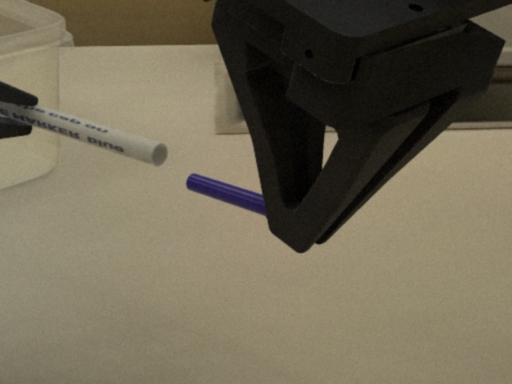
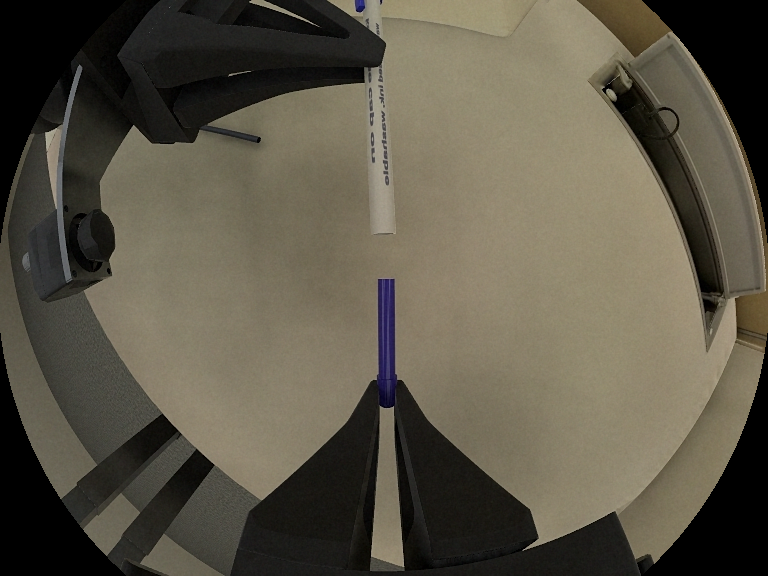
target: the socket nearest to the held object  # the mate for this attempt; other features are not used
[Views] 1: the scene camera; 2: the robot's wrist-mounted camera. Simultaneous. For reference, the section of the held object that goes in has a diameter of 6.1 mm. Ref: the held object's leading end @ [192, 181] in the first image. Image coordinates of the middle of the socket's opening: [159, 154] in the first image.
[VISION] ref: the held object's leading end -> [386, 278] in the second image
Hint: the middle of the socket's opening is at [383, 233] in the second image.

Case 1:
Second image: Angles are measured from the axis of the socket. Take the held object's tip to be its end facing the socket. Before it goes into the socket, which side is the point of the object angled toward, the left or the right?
It's angled toward the right.

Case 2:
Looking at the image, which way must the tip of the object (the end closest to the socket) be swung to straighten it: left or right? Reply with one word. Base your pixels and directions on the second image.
left

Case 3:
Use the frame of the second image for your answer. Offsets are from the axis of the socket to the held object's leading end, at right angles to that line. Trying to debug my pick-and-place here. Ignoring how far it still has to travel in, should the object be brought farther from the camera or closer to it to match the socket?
Closer

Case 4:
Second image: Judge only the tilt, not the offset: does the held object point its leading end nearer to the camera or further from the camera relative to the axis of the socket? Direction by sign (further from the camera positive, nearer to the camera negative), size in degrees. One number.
+1

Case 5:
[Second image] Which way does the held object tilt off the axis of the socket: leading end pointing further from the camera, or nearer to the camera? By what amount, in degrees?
1 degree further
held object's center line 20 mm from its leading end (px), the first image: [235, 195]
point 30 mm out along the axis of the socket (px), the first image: [224, 175]
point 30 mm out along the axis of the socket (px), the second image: [387, 324]
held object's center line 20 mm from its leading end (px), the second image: [386, 334]
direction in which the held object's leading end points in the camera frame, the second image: [-0.01, -1.00, -0.09]
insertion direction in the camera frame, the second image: [-0.05, -0.99, -0.11]
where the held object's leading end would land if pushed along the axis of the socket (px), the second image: [384, 235]
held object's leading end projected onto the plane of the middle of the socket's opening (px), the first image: [160, 171]

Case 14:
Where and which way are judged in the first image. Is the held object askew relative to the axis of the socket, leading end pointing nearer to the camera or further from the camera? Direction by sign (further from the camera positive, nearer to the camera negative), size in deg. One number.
+3

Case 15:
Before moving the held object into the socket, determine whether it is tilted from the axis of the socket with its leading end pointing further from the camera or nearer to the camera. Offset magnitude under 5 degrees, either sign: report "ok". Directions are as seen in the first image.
ok
